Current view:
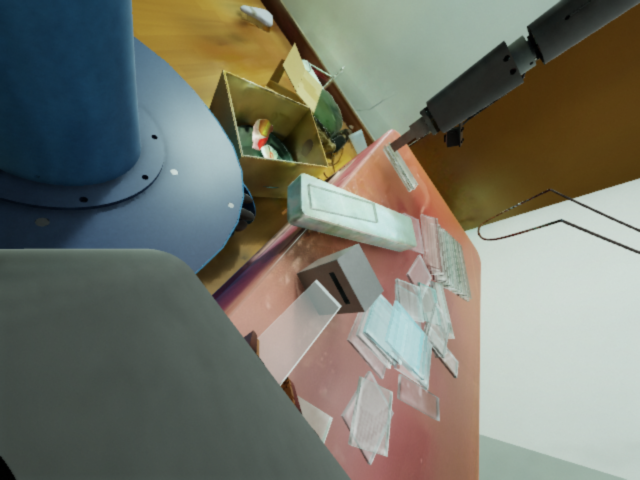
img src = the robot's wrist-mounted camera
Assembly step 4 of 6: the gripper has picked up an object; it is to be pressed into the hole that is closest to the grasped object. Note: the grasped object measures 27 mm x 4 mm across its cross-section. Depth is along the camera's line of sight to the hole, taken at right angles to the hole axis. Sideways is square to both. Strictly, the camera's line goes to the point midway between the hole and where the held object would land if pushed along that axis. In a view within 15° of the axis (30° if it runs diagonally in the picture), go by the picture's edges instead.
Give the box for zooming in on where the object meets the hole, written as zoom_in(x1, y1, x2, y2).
zoom_in(230, 270, 380, 420)
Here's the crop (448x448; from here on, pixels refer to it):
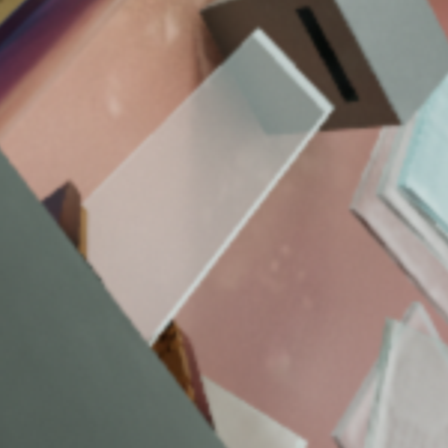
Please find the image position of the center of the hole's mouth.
(327, 54)
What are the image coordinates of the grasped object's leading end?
(292, 70)
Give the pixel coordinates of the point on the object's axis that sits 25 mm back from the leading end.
(232, 138)
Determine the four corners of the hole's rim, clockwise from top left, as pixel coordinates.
(295, 9), (308, 5), (360, 101), (345, 102)
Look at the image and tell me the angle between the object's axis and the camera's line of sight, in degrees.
55
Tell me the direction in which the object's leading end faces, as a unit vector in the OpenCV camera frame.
[0.58, -0.46, 0.68]
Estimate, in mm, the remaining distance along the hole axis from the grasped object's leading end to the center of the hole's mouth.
12 mm
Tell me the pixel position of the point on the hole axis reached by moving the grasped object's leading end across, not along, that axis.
(300, 79)
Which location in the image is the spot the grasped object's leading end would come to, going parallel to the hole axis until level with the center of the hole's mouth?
(320, 46)
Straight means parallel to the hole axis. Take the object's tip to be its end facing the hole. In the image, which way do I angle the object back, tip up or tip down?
Tip down
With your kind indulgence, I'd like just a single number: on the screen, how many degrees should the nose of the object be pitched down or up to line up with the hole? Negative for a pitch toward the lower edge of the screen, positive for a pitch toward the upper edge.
-6°
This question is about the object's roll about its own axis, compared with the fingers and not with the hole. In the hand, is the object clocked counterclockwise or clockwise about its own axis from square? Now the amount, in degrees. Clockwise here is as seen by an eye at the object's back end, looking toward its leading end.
16 degrees counterclockwise
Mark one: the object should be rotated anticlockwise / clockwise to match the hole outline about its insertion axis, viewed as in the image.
clockwise
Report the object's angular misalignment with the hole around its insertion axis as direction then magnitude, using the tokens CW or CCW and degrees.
CCW 16
